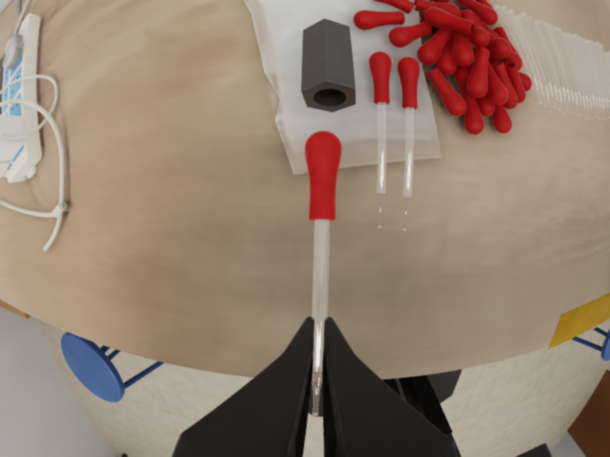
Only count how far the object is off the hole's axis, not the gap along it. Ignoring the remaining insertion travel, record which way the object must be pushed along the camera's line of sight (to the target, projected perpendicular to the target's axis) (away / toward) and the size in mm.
Away, 9.5 mm
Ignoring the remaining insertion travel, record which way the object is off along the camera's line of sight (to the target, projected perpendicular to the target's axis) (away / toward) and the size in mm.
Toward, 9.5 mm
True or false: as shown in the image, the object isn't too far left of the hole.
False
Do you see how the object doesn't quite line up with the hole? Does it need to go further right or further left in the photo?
It needs to go further right.
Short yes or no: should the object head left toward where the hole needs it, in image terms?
No
